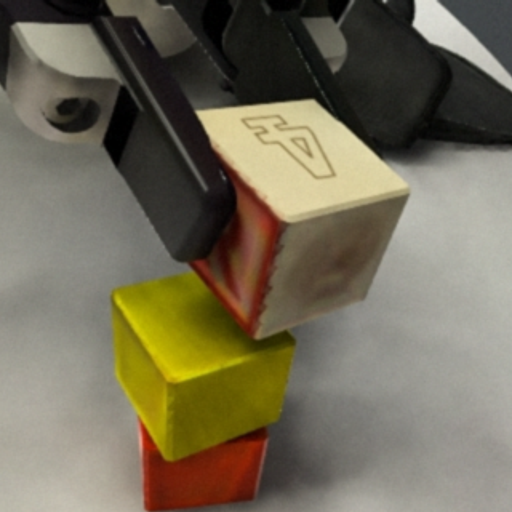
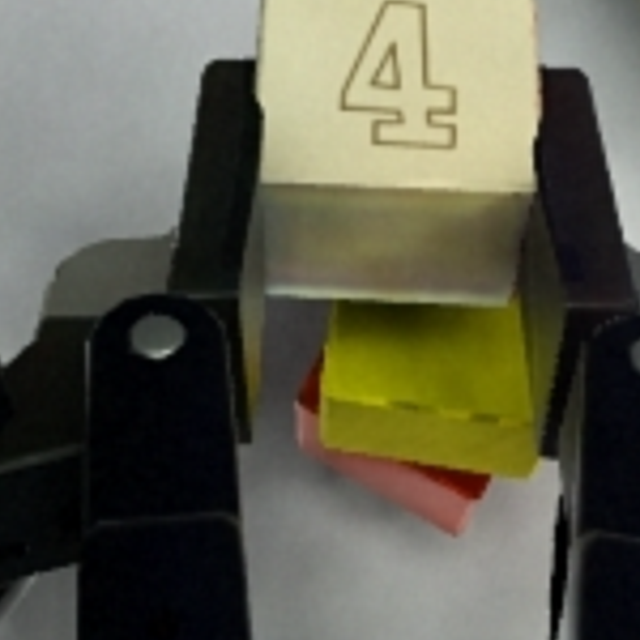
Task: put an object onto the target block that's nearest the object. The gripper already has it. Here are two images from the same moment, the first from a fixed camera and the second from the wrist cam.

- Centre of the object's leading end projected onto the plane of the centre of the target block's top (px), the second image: (381, 233)
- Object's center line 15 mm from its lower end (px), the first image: (286, 214)
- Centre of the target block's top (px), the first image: (205, 314)
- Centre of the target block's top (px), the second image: (453, 297)
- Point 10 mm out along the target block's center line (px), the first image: (208, 278)
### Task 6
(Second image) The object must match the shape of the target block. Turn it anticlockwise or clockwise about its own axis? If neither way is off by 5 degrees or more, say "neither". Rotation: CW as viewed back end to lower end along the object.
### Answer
Clockwise
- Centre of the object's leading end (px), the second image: (386, 191)
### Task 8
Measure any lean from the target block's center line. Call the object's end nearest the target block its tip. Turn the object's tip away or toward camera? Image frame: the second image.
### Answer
away
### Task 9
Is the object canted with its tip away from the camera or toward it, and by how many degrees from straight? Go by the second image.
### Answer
Tip toward the camera, 5°
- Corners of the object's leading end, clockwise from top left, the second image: (271, 84), (505, 91), (514, 309), (258, 299)
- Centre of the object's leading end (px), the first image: (270, 272)
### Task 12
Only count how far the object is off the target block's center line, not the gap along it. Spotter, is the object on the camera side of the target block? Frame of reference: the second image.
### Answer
No
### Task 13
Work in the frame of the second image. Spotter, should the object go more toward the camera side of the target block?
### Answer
Yes
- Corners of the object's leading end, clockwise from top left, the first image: (167, 242), (284, 214), (367, 300), (253, 345)
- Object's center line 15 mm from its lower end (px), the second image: (391, 127)
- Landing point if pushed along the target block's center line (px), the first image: (262, 323)
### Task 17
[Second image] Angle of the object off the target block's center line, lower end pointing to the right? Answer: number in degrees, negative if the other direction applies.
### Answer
2
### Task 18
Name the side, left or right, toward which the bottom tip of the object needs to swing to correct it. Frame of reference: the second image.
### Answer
left
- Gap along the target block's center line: 0.0142 m
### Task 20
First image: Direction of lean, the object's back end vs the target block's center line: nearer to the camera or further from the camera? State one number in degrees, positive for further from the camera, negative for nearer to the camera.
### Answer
-4
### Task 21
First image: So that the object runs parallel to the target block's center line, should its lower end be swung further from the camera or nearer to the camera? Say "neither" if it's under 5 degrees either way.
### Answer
neither
